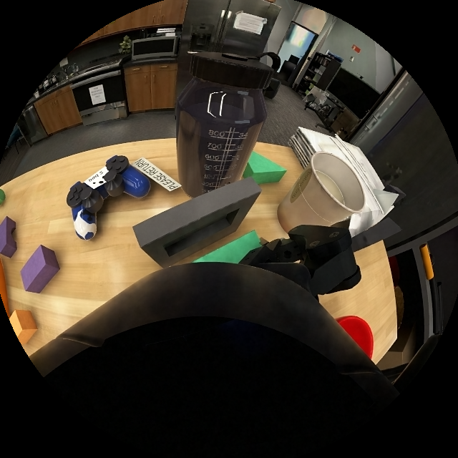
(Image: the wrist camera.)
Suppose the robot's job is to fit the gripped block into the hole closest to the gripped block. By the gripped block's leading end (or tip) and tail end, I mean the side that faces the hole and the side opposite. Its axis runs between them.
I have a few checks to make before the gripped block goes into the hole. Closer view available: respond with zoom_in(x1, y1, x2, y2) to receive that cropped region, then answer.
zoom_in(130, 170, 310, 350)
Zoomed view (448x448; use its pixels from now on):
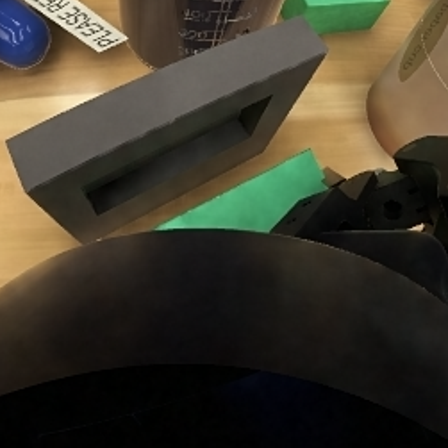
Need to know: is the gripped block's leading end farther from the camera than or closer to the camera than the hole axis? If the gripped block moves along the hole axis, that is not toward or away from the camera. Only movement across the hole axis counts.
Farther
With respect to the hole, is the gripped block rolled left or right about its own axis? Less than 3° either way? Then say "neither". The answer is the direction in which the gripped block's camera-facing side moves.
Left
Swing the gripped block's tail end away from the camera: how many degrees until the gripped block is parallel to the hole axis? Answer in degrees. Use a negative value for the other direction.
-4
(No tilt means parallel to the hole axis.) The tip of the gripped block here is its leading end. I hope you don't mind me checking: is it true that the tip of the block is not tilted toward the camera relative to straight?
No
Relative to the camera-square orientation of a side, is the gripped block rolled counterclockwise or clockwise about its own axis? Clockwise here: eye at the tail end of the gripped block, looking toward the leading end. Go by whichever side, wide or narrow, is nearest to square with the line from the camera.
Counterclockwise
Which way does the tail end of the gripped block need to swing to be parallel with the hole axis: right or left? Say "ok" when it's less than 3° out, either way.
Right
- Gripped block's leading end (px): x=227, y=195
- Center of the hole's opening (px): x=179, y=158
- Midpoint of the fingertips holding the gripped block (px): x=249, y=230
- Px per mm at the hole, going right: 2.5
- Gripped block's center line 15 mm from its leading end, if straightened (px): x=247, y=227
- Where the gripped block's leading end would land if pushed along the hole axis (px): x=200, y=151
